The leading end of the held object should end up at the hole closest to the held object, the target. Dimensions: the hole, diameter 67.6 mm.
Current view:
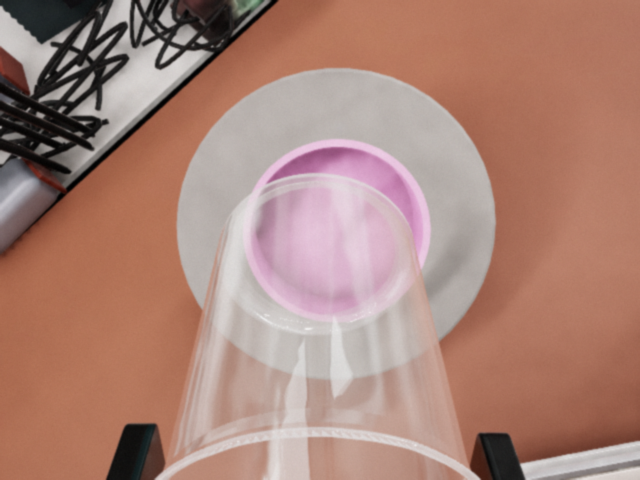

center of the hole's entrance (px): [337, 234]
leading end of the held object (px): [316, 255]
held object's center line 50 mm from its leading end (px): [316, 366]
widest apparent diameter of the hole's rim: 173 px
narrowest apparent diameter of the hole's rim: 167 px
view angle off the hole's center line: 13.3 degrees
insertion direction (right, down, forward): [-0.02, -0.23, 0.97]
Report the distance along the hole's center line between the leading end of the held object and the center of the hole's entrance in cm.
Can't tell exactly when looking along the axis: about 1.1 to 3.4 cm. A side view would settle it.
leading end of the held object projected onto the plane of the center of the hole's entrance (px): [315, 236]
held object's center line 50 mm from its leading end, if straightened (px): [320, 306]
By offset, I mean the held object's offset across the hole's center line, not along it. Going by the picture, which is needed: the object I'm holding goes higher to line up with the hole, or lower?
higher
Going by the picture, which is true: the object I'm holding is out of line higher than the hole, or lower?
lower
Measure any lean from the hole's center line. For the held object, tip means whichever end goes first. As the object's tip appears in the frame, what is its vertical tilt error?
Tip tilted up
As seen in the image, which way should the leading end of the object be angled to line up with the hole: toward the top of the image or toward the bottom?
bottom
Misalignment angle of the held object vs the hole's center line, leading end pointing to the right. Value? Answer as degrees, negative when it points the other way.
1.0
